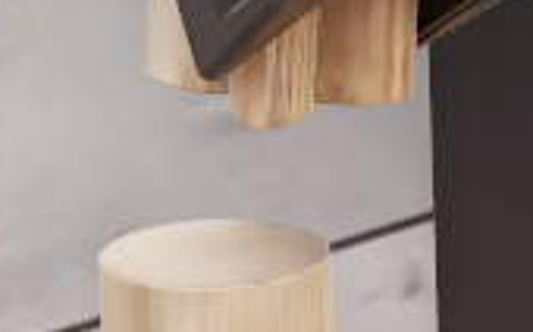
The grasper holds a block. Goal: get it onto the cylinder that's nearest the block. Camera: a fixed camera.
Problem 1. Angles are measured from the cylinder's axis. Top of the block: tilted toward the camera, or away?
Toward

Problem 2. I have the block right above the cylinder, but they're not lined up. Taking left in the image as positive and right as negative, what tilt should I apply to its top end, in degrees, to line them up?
5°

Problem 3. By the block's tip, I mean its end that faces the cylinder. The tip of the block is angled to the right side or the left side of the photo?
It is angled to the left side.

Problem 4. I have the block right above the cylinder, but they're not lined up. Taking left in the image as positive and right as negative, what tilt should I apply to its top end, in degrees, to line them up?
5°

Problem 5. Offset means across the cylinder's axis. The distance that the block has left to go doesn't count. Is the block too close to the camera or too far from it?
Too far

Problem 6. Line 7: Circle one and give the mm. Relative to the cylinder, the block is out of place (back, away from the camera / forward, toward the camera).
Back, away from the camera, 3.6 mm

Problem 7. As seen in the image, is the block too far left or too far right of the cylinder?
Too far right
